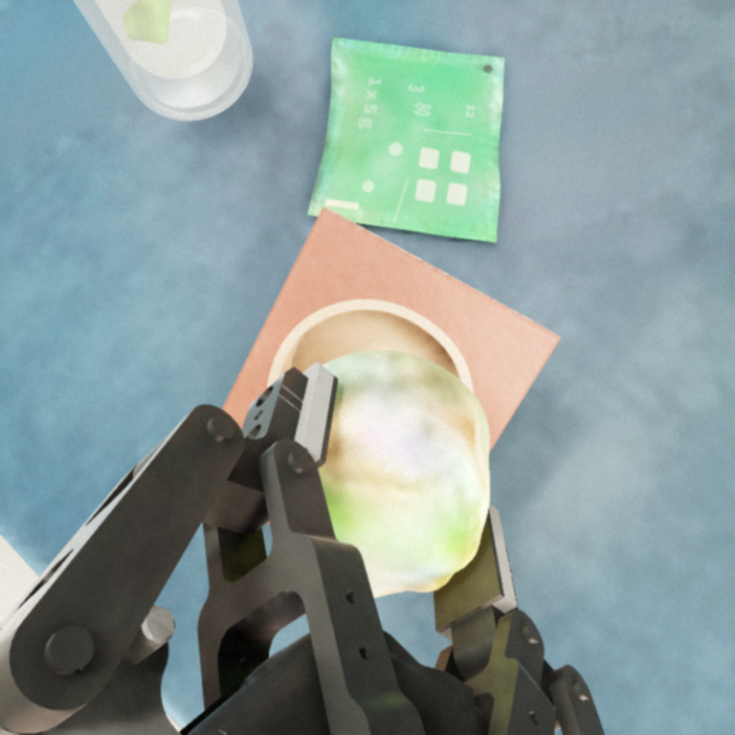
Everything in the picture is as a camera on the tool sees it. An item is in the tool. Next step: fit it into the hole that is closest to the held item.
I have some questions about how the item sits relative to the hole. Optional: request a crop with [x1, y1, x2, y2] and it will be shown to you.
[240, 260, 640, 660]
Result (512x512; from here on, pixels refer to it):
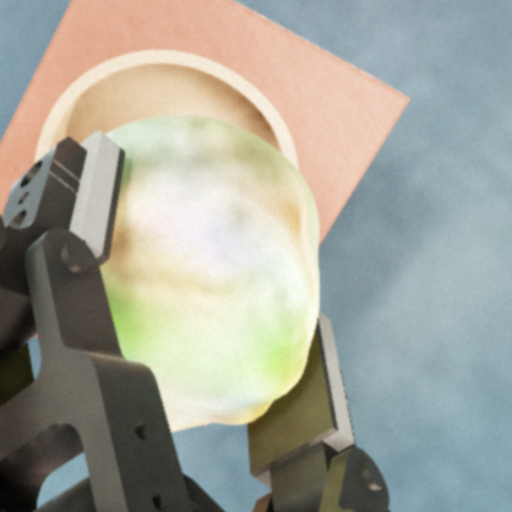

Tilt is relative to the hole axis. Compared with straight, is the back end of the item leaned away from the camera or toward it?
Away from the camera

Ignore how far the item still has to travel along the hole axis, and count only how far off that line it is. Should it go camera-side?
Yes.

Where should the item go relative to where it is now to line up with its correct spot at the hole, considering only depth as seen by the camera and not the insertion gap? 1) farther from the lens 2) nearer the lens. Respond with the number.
2

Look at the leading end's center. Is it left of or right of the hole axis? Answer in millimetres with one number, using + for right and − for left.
+7
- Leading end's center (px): (187, 213)
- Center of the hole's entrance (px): (164, 180)
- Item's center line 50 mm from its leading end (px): (169, 382)
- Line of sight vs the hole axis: 16°
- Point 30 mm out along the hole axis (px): (157, 213)
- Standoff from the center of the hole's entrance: 22 mm
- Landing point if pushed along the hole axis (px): (189, 188)
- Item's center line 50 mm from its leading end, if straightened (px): (179, 296)
